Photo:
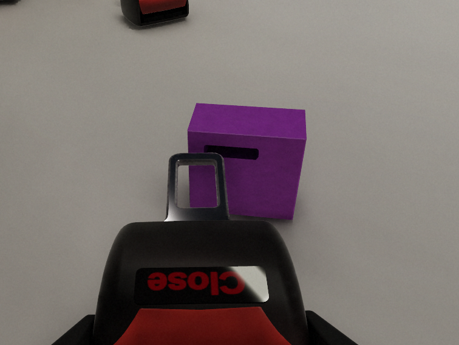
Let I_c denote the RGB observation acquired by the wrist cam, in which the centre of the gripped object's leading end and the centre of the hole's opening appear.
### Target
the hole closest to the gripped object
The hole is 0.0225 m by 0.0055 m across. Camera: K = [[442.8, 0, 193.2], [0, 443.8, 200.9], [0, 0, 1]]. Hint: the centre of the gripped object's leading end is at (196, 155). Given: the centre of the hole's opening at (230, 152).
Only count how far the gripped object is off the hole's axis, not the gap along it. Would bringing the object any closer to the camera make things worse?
Yes
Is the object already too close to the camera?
Yes
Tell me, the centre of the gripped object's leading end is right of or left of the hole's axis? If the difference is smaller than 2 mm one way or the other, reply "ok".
left
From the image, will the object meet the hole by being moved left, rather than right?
No
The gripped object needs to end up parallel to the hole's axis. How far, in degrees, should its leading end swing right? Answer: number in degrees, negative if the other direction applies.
10
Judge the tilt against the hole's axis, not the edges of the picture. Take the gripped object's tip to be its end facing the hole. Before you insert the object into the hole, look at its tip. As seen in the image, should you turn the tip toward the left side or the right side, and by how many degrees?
The right side, 10 degrees
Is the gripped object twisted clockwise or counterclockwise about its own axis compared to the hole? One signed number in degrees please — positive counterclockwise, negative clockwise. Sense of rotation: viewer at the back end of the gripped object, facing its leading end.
-1
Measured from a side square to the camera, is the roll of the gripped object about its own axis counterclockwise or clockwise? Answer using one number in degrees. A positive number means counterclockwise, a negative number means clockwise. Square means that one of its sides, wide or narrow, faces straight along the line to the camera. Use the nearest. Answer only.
-1
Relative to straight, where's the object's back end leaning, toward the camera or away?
It's leaning away from the camera.
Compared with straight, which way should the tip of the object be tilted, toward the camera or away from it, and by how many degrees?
Away from the camera, 2°
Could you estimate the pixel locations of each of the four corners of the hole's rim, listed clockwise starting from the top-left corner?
(203, 144), (259, 148), (258, 160), (203, 155)
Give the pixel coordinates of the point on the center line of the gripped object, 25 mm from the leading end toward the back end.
(197, 203)
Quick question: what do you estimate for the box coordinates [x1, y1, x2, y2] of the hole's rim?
[203, 144, 259, 160]
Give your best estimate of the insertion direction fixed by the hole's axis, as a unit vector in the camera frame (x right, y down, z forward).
[0.16, -0.64, 0.75]
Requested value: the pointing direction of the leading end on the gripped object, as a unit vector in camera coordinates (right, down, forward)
[-0.01, -0.70, 0.71]
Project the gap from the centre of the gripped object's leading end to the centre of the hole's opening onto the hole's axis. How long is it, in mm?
18.4 mm
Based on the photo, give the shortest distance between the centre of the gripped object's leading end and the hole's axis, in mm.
15.2 mm
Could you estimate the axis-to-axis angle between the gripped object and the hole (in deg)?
11°
